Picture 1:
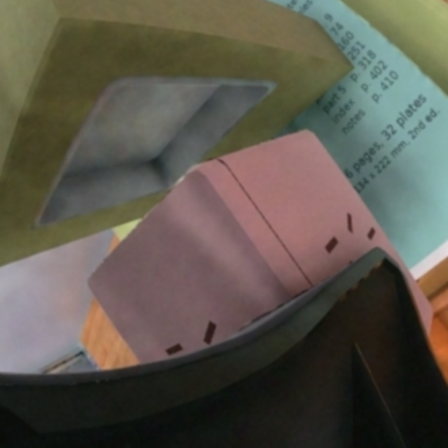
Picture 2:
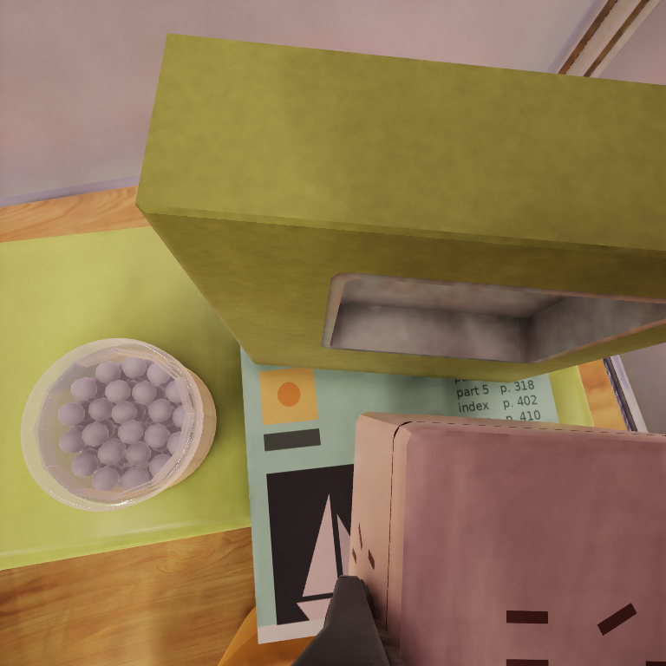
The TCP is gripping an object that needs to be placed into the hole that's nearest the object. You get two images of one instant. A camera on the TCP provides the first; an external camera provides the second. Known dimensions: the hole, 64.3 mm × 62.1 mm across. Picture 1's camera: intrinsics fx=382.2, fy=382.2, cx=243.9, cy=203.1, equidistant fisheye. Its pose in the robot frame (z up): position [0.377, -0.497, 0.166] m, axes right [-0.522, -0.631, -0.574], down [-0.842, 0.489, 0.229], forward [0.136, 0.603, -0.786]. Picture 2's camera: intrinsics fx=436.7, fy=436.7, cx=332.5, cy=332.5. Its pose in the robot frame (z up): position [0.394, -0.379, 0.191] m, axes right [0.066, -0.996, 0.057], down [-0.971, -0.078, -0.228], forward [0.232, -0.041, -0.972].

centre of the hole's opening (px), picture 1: [151, 154]
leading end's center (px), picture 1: [196, 200]
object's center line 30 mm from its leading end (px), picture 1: [258, 287]
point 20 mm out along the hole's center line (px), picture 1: [182, 208]
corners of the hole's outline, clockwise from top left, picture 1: [114, 84], [272, 86], [170, 187], [36, 226]
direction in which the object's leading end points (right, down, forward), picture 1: [-0.58, -0.81, 0.07]
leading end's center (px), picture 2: [498, 422]
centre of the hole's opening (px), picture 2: [465, 332]
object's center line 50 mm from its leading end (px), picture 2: [497, 656]
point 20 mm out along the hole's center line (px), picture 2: [465, 414]
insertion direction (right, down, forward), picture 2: [0.07, -0.97, 0.23]
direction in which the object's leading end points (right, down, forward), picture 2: [0.06, -0.99, 0.15]
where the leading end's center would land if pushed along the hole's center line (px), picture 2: [496, 333]
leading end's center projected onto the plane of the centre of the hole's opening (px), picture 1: [161, 139]
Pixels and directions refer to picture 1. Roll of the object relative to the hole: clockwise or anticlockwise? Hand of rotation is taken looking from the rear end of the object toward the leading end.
clockwise
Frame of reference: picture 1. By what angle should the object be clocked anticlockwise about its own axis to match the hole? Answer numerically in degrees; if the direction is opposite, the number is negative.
+2
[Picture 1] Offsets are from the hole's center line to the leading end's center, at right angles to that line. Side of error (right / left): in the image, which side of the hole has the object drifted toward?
Right
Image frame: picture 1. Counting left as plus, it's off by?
-4.7 mm
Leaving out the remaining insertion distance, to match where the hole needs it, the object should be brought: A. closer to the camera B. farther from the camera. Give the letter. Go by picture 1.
B
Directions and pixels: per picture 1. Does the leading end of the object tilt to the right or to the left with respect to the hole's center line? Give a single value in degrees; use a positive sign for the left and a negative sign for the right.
+4
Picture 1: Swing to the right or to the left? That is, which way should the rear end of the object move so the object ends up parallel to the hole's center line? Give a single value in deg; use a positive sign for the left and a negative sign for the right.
+4
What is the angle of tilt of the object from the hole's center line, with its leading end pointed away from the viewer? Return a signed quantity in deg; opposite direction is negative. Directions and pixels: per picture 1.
-3
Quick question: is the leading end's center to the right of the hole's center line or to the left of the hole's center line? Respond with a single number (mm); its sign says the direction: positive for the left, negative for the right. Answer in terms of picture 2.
-7.4
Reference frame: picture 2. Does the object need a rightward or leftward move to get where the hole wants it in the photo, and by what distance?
Leftward, 7.4 mm
